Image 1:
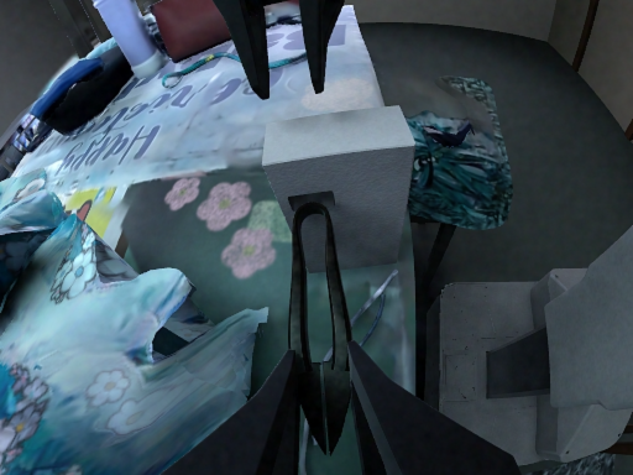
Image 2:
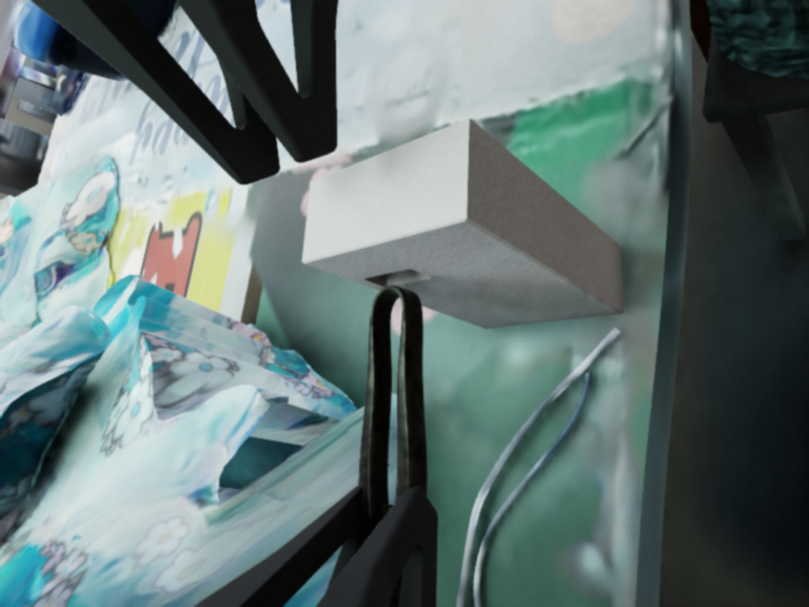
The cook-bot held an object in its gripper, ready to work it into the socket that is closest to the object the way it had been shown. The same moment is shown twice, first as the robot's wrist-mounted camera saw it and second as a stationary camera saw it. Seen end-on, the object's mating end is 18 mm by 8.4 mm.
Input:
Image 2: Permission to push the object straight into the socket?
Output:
Not yet. Turn the object 4° clockwise, as seen from its tail end. Then slide it straight in.
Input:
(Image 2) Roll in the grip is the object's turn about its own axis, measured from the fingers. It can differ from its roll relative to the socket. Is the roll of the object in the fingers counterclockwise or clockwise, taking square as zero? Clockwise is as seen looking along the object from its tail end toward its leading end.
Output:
Counterclockwise
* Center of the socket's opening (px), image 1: (311, 201)
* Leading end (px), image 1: (311, 206)
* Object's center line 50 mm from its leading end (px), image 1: (318, 313)
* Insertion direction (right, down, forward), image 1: [-0.05, -0.85, 0.52]
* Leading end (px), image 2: (396, 287)
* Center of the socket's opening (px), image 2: (397, 278)
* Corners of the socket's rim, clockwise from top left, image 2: (362, 278), (410, 268), (433, 278), (385, 287)
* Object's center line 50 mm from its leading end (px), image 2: (393, 442)
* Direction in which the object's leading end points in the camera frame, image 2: [0.02, -0.97, 0.22]
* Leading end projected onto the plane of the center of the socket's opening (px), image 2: (397, 278)
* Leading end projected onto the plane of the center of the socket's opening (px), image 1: (311, 201)
